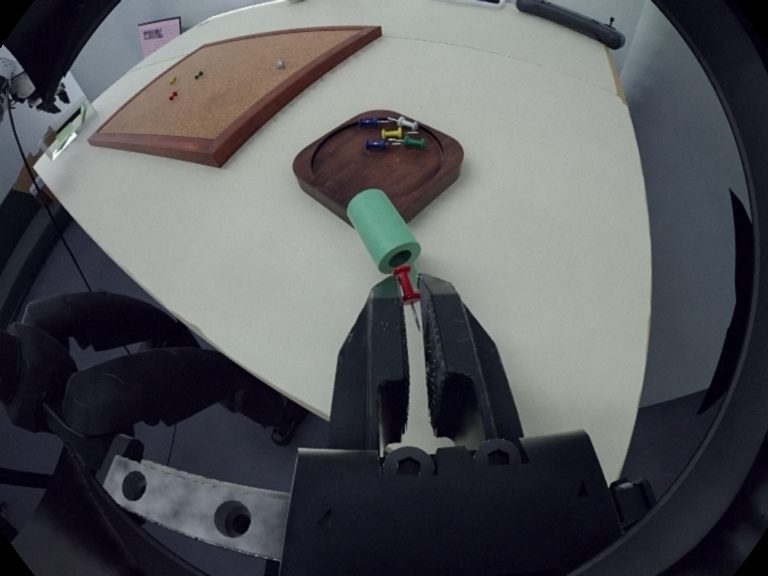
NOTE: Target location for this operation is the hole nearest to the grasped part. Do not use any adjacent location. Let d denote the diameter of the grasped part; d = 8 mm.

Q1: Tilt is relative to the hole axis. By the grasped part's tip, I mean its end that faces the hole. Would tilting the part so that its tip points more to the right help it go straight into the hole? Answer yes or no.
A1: no

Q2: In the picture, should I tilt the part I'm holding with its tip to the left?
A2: Yes

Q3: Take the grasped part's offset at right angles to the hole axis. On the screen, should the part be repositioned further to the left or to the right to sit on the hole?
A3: It should be repositioned further to the right.

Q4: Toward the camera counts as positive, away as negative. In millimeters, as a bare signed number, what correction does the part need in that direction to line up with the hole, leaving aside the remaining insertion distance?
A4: -2

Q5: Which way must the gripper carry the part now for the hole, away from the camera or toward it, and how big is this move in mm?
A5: Away from the camera, 2 mm.
